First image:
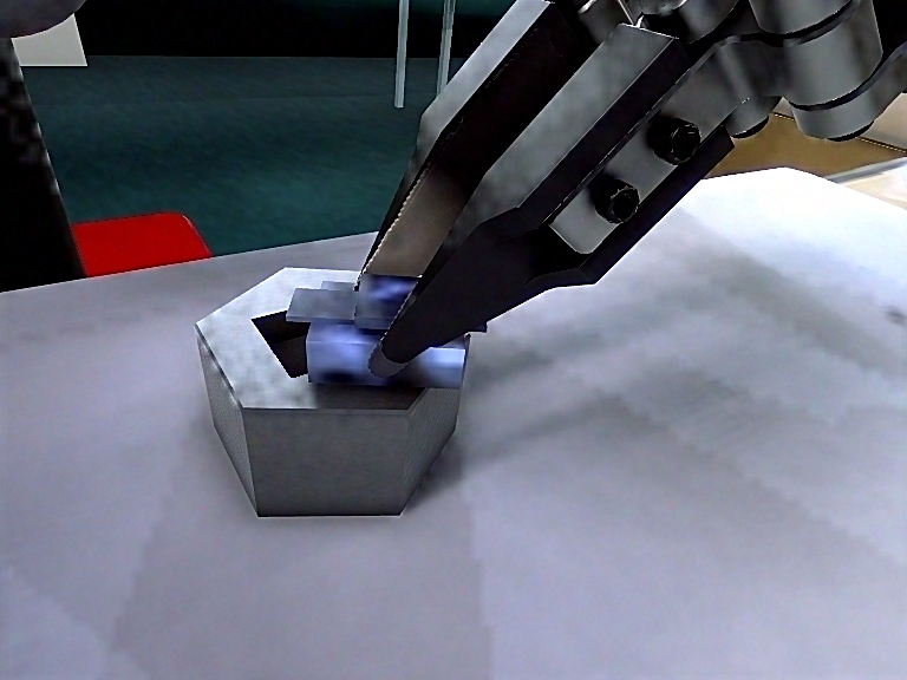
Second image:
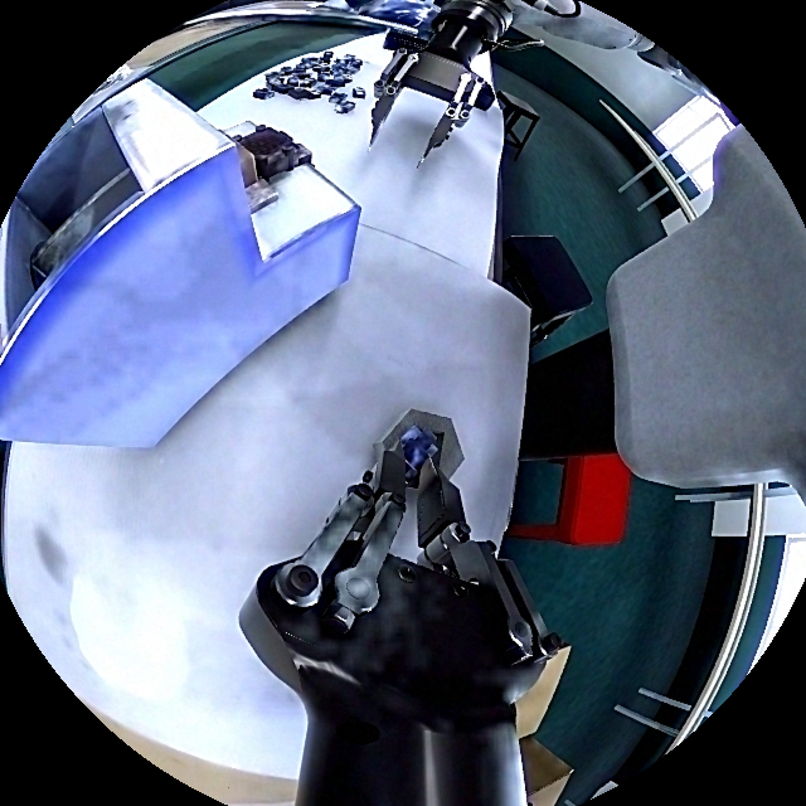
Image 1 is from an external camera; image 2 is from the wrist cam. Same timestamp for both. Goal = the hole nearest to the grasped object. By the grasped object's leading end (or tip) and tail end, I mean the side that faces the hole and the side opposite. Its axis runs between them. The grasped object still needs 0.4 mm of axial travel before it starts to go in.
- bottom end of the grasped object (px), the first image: (387, 352)
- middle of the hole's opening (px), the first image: (337, 328)
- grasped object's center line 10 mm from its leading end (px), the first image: (389, 307)
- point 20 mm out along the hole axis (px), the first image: (336, 235)
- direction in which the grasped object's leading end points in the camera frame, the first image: [-0.10, 0.80, 0.59]
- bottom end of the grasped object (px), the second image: (406, 454)
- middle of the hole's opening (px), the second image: (426, 451)
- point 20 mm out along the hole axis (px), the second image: (440, 449)
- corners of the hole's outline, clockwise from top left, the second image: (414, 425), (444, 432), (437, 476), (406, 470)
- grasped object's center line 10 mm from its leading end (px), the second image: (412, 454)
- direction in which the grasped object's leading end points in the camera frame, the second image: [-0.32, 0.20, 0.93]
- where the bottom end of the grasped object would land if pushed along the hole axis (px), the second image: (406, 455)
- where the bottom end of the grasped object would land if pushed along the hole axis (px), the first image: (387, 353)
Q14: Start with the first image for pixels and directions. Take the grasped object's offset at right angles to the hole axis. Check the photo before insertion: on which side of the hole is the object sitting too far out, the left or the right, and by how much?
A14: The right, 10 mm
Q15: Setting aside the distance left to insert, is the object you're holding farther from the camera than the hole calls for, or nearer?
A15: Nearer
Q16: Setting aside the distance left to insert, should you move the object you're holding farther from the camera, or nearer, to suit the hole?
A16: Farther
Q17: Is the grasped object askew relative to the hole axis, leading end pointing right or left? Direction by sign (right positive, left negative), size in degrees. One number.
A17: 0.6
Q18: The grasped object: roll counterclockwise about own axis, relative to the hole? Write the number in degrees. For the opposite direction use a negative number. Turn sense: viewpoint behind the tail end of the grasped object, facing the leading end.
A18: -32.8
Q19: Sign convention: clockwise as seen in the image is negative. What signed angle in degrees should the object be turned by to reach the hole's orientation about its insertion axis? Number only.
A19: 32.8
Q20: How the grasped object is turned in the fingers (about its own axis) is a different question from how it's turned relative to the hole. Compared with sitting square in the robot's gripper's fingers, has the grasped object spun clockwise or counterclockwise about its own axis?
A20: clockwise
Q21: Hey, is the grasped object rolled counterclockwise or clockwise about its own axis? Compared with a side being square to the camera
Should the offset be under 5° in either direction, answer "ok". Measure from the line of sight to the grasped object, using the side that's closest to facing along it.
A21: ok
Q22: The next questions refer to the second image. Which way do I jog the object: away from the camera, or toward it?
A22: away
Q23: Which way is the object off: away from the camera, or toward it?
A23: toward
